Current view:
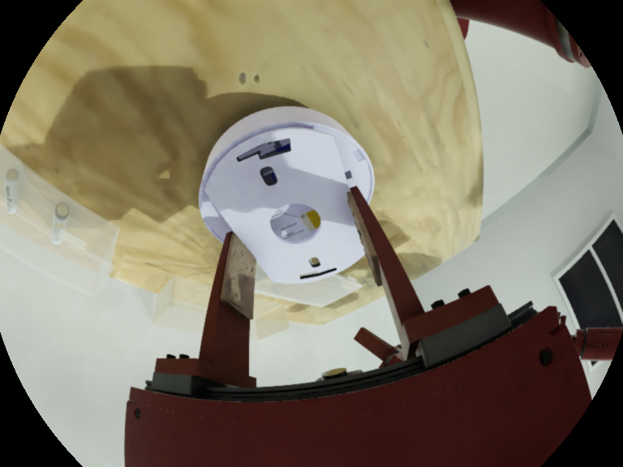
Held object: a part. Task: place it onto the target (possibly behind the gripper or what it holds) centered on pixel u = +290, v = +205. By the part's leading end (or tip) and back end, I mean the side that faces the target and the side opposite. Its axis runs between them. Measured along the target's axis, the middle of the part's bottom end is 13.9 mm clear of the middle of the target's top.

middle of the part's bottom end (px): [294, 223]
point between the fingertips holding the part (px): [296, 227]
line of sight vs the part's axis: 39°
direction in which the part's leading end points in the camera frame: [-0.08, -0.66, 0.75]
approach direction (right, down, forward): [-0.23, -0.77, 0.60]
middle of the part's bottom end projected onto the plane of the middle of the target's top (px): [290, 204]
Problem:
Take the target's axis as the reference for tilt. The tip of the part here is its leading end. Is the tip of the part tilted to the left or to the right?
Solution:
The tip is tilted to the right.
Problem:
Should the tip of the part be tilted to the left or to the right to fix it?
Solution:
The tip should be tilted to the left.
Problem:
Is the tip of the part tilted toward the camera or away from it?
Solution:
away
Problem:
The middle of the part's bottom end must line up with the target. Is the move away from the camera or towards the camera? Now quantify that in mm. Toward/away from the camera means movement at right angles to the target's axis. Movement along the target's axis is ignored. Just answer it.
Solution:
away, 0.8 mm
